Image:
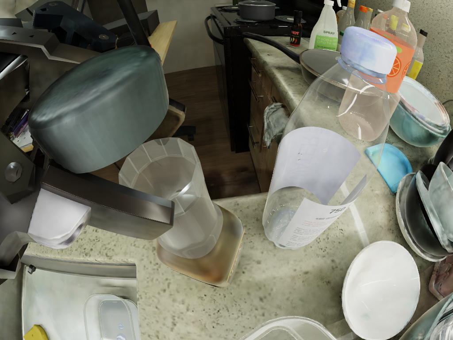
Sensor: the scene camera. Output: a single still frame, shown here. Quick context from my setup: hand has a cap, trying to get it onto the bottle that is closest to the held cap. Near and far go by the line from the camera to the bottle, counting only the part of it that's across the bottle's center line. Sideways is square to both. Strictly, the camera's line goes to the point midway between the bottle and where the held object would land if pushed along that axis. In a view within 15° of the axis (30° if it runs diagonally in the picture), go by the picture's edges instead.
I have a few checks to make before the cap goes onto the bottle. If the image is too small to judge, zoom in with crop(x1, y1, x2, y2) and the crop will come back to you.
crop(0, 10, 270, 280)
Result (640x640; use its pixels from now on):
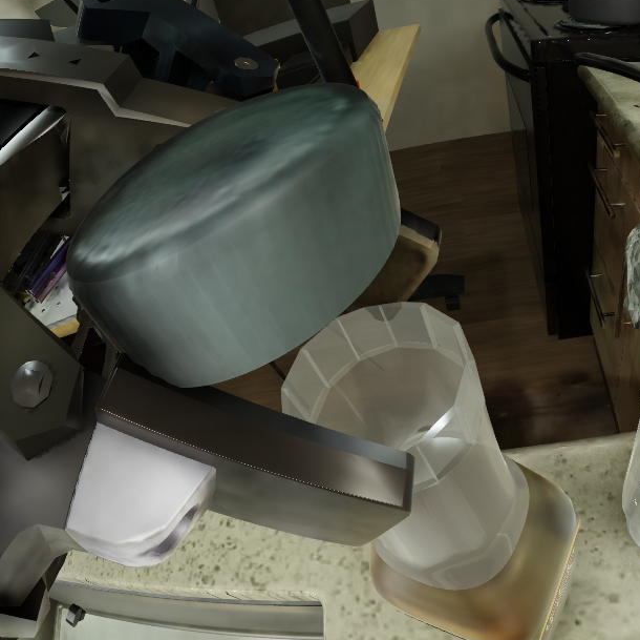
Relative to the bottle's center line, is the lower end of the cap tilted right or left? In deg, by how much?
1 degree left
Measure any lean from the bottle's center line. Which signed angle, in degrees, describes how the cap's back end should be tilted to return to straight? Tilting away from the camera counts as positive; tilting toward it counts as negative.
+2°
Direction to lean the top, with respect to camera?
Away from the camera.
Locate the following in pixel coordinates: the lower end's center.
[251, 257]
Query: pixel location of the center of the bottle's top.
[371, 375]
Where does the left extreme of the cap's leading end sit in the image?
[125, 341]
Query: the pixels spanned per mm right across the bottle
5.9
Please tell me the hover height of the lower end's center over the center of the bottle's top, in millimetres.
29.2
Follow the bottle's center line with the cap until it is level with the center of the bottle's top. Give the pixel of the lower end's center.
[331, 389]
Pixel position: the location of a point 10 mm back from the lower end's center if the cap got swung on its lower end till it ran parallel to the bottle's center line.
[218, 194]
